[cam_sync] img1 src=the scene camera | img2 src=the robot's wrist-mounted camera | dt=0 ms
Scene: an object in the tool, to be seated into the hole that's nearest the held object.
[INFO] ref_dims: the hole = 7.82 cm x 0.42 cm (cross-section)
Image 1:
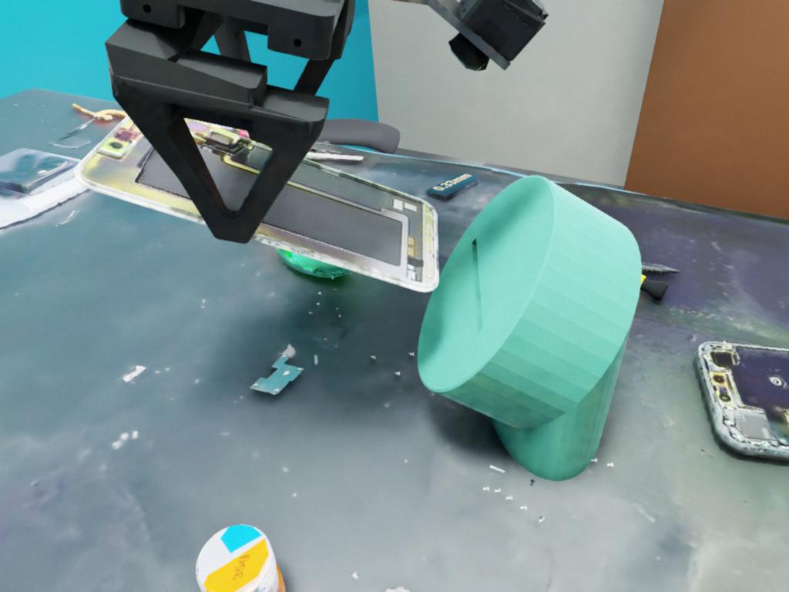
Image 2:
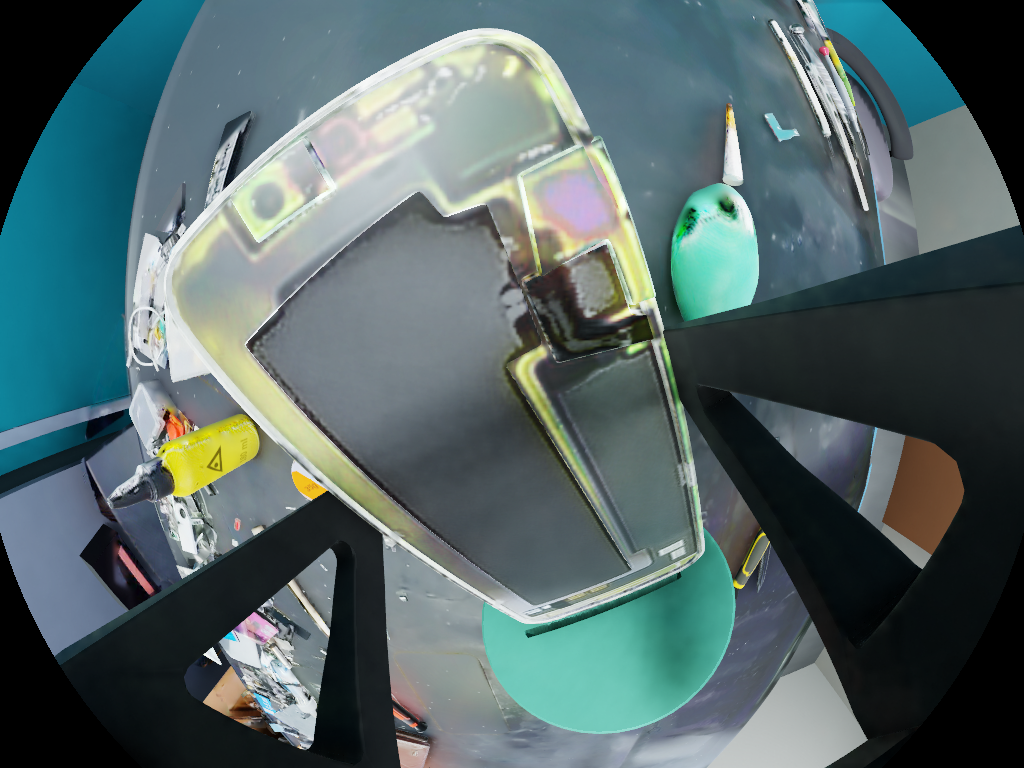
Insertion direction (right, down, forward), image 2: [0.36, 0.66, 0.65]

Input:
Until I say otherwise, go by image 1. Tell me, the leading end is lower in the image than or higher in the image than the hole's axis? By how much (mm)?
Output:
Higher, 6 mm

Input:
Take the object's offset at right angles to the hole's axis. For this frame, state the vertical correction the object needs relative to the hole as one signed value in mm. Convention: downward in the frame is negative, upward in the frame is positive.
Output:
-6 mm
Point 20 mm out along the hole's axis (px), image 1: (444, 264)
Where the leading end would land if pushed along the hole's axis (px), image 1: (478, 268)

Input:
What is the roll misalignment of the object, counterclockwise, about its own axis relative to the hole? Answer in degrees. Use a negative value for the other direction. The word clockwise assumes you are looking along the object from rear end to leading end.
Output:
-2
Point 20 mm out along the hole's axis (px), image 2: (595, 601)
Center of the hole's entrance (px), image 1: (476, 281)
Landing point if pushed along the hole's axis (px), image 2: (621, 605)

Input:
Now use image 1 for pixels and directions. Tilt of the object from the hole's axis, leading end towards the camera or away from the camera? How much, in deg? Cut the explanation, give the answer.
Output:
Towards, 2°

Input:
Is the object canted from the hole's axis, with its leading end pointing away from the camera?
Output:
No
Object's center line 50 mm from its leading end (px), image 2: (578, 549)
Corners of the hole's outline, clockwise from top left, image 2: (523, 630), (678, 569), (682, 577), (525, 638)
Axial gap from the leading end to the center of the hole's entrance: 25 mm
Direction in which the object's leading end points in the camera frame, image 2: [0.43, 0.73, 0.54]
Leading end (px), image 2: (615, 596)

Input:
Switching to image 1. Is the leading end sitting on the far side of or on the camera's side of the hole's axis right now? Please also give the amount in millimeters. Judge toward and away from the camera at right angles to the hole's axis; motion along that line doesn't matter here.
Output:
Far side, 6 mm

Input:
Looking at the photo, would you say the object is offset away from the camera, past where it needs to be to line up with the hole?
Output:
Yes
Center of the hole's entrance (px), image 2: (602, 608)
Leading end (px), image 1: (438, 247)

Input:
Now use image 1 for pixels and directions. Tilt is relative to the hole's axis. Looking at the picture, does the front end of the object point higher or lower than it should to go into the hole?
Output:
higher

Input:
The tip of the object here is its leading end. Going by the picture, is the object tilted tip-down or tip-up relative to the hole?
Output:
tip-up
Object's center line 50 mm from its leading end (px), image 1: (347, 215)
